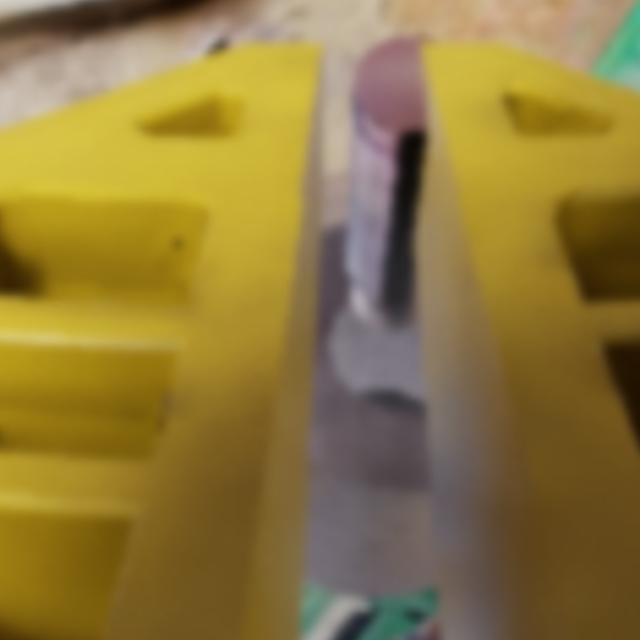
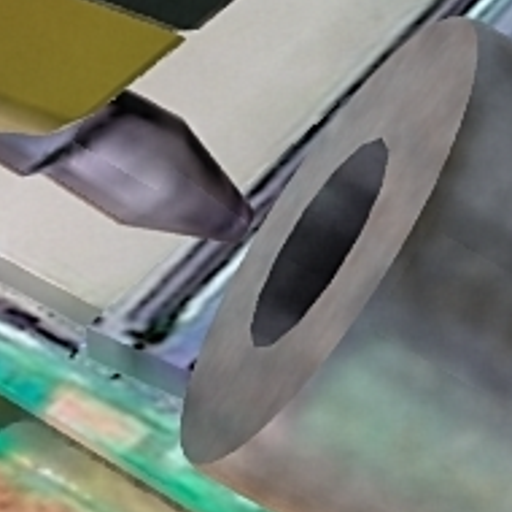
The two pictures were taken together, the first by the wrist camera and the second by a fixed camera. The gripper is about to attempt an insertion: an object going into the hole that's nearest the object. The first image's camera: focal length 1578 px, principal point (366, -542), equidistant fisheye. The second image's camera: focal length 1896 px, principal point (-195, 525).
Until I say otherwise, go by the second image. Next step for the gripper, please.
Tilt the object's back end 5.2° away from the camera, pivoting on its leading end. Then push it straight in.
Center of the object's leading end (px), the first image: (390, 323)
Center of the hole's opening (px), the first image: (406, 345)
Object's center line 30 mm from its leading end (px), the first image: (406, 138)
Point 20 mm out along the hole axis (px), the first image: (437, 223)
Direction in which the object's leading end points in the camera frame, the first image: [-0.02, 0.81, 0.59]
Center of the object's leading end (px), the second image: (243, 226)
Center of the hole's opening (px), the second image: (317, 243)
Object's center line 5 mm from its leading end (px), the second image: (159, 176)
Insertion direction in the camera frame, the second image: [0.88, 0.47, 0.10]
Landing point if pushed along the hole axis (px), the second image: (311, 265)
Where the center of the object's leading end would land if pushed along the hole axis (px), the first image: (385, 345)
